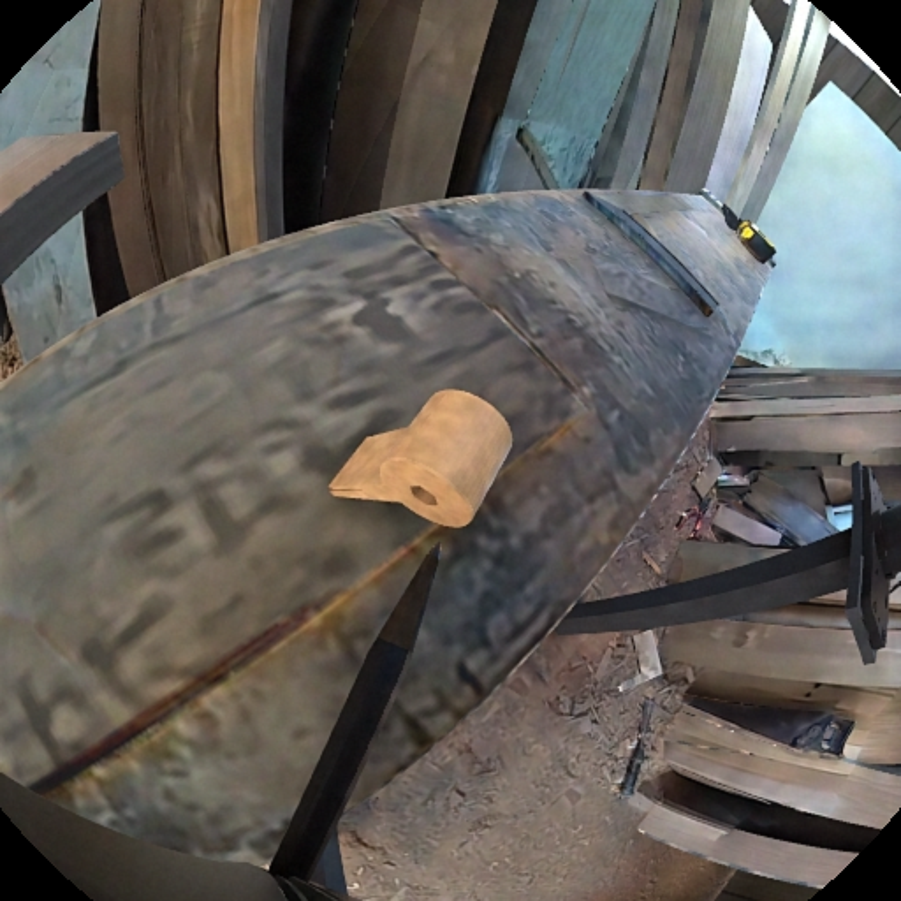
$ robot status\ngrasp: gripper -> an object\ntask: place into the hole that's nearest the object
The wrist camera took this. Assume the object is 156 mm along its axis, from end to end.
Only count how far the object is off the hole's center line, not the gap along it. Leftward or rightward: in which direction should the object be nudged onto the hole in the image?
Leftward

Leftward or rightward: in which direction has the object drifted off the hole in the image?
Rightward

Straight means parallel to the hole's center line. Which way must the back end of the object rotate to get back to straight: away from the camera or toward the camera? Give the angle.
Toward the camera, 3°

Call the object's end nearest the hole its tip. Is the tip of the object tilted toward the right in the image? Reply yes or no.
no

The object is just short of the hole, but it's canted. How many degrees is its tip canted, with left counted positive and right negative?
+7°
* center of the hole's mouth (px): (423, 496)
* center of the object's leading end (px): (439, 542)
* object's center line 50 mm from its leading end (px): (329, 791)
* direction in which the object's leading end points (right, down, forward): [0.36, -0.80, 0.48]
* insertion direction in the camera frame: [0.46, -0.72, 0.52]

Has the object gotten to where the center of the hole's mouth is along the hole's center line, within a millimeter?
no
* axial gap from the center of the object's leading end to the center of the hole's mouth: 6.5 mm
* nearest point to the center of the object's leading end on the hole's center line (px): (406, 523)
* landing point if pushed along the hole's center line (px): (455, 514)
